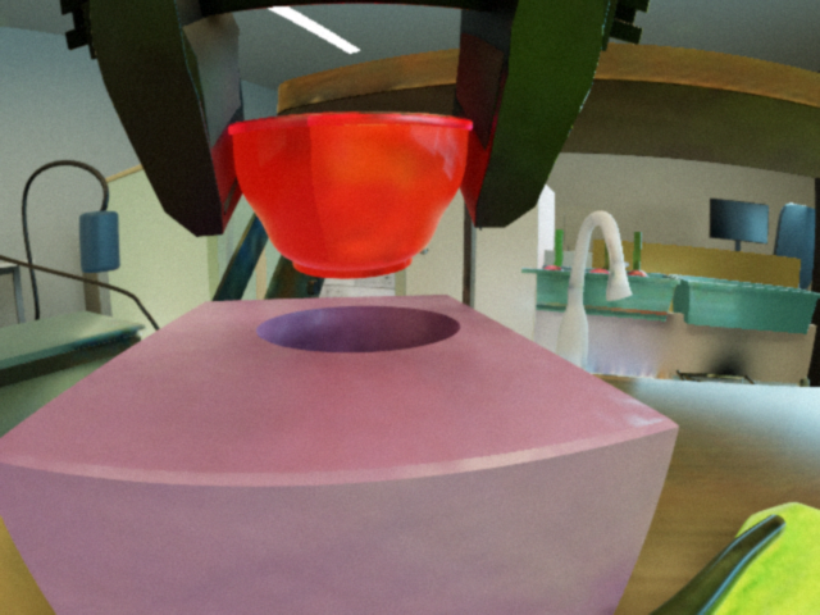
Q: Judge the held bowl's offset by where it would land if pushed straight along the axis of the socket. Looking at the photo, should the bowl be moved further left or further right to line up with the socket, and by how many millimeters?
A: Further right, 1.0 mm
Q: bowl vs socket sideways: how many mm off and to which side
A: 1.0 mm, left
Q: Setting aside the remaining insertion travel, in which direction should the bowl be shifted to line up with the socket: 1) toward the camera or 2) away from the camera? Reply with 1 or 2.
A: 2
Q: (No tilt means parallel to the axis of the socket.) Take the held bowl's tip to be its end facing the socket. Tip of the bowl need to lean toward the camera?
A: Yes
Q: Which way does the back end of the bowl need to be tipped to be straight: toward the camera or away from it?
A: The back end needs to be tipped away from the camera.
